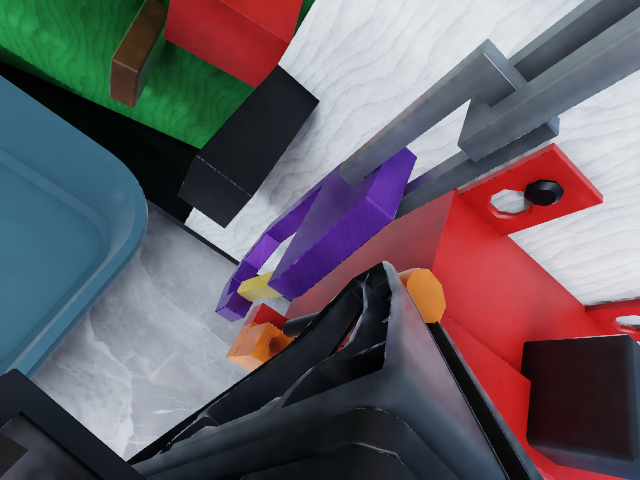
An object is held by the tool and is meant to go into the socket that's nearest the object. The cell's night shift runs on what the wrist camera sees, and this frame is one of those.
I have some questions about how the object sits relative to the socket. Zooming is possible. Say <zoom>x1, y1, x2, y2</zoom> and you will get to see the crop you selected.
<zoom>230, 280, 330, 380</zoom>
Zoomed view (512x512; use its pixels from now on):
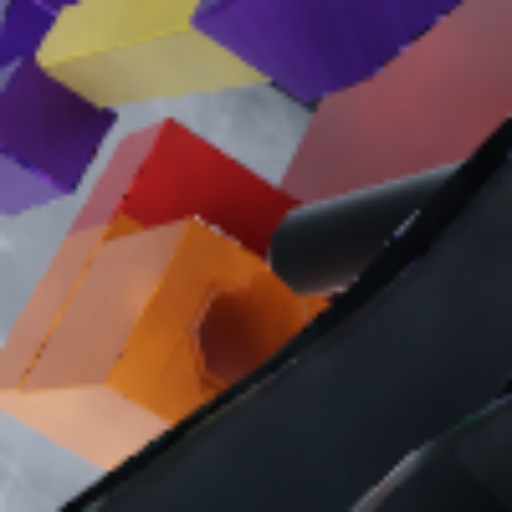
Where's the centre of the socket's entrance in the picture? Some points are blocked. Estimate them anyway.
(250, 336)
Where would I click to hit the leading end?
(284, 258)
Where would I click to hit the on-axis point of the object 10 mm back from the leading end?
(345, 242)
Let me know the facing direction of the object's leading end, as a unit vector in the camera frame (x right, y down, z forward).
[-0.57, 0.31, 0.76]
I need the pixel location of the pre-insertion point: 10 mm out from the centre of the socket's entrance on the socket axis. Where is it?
(299, 328)
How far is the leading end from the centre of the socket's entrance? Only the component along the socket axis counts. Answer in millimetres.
10.1 mm
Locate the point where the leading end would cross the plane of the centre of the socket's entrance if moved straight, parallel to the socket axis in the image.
(236, 269)
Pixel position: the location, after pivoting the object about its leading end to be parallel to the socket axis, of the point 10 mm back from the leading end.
(337, 245)
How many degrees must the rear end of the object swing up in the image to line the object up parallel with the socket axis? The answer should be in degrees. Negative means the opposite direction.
0
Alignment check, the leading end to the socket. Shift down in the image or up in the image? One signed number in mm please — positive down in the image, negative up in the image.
+5.9
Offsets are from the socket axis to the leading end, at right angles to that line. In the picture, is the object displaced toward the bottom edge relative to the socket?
No
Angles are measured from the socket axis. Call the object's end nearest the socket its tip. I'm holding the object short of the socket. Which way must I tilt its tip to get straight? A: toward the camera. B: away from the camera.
B
